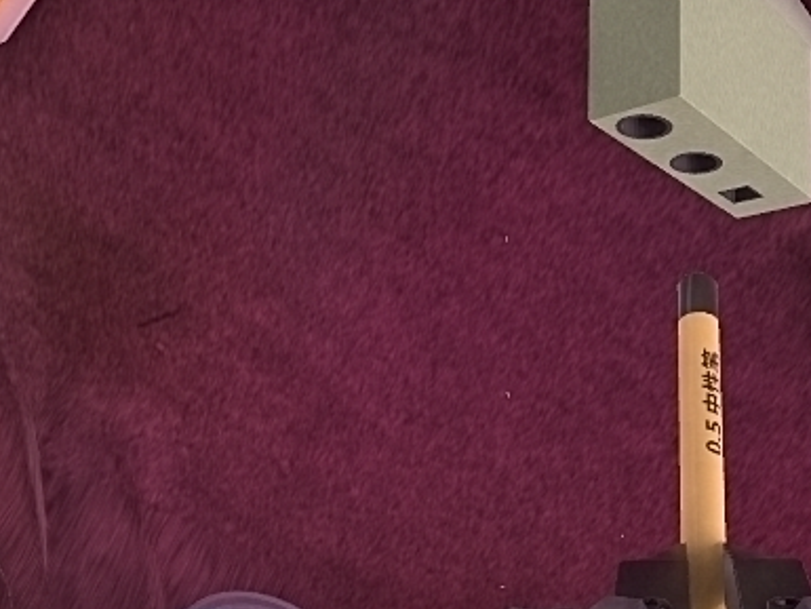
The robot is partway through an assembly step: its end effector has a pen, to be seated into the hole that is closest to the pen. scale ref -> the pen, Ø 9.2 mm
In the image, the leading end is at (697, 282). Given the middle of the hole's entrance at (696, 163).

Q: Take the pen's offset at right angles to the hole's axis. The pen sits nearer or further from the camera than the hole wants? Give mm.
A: Nearer, 5.6 mm.

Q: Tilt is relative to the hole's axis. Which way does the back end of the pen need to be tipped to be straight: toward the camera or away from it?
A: The back end needs to be tipped away from the camera.

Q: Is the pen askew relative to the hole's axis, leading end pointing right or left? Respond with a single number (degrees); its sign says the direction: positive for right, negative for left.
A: -1
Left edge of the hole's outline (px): (674, 163)
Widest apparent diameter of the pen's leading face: 38 px
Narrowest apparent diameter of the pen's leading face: 24 px
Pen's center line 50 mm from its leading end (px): (701, 469)
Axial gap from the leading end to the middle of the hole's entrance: 3.19 cm
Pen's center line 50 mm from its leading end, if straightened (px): (698, 493)
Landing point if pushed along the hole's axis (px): (696, 153)
